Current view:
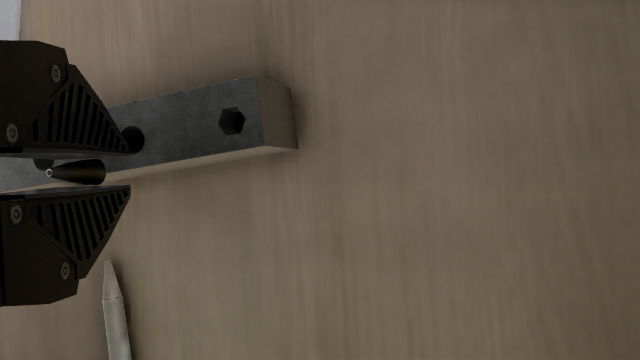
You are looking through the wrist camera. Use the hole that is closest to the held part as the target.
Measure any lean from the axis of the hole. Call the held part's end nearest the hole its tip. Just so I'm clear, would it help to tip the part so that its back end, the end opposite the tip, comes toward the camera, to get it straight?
Yes
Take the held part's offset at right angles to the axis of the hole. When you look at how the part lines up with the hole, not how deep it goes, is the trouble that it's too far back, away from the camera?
Yes
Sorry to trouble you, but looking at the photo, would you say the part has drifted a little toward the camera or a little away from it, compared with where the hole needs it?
away
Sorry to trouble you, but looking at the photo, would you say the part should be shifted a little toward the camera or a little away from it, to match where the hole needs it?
toward
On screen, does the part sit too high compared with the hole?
No
